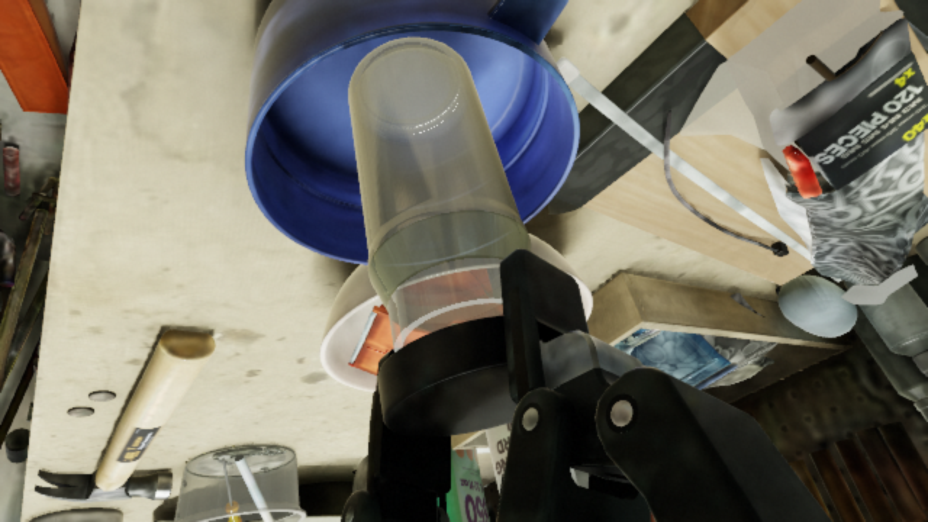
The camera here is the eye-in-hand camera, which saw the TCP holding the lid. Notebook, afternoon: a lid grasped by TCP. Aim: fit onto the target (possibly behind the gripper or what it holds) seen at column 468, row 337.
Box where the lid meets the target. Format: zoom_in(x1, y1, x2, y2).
zoom_in(280, 220, 570, 510)
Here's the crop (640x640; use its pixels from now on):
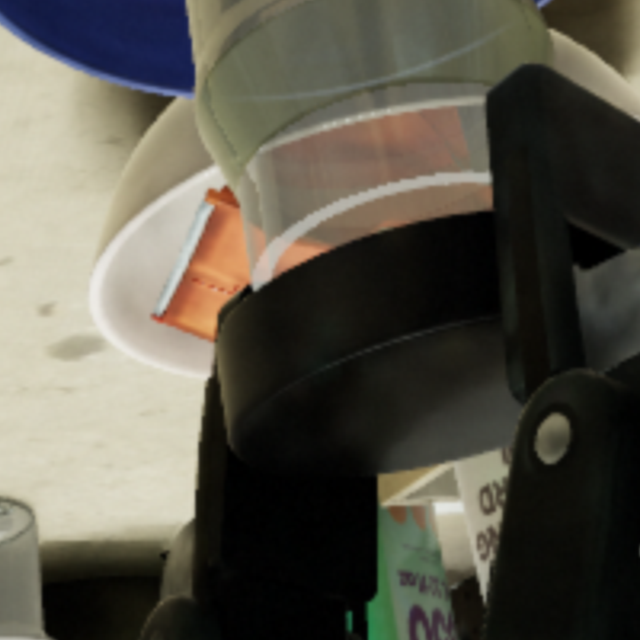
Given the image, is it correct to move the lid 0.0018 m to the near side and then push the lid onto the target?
Not yet. That move goes the wrong way. Shift the lid 0.0018 m to the far side. Then push it straight on.
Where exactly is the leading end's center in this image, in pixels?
[429, 311]
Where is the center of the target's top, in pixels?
[416, 257]
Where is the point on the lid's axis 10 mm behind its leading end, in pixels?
[449, 393]
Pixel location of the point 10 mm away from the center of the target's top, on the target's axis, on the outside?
[434, 334]
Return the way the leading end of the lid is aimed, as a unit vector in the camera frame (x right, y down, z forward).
[-0.21, -0.82, 0.52]
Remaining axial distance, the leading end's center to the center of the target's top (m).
0.0079 m
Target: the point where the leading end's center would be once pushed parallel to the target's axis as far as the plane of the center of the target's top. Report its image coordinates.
[415, 251]
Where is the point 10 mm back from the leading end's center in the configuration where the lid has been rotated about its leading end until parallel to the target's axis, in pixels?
[448, 393]
